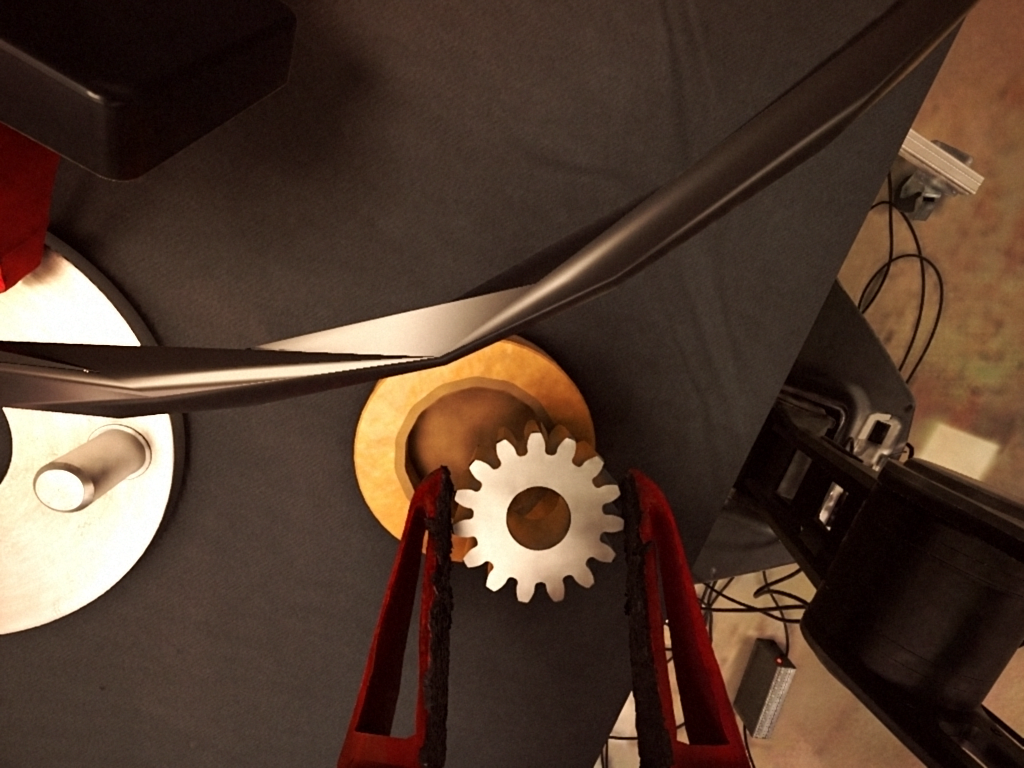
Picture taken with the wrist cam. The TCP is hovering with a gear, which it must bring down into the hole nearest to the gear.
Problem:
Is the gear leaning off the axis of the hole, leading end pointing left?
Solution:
no

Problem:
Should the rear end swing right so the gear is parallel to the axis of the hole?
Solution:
yes

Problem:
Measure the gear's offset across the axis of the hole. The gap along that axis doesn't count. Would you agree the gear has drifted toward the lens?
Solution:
No

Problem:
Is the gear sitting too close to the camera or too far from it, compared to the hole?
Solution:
Too far

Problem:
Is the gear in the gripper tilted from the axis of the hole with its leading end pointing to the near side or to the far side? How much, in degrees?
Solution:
14° to the far side

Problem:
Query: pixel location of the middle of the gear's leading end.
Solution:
(533, 493)

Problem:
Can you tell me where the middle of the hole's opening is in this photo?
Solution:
(478, 456)

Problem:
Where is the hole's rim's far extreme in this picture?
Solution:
(493, 520)

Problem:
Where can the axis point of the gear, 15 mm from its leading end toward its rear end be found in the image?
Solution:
(536, 507)

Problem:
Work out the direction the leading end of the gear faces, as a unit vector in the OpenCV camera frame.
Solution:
[-0.01, -0.04, 1.00]

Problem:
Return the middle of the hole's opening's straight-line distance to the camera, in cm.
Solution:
16.3 cm

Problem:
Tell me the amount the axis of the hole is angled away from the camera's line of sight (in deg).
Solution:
23

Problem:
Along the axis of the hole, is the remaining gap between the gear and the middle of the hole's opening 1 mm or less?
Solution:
no

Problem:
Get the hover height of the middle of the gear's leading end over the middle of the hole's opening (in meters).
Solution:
0.0101

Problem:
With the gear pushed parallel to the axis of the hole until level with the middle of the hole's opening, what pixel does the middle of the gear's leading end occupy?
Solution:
(528, 478)
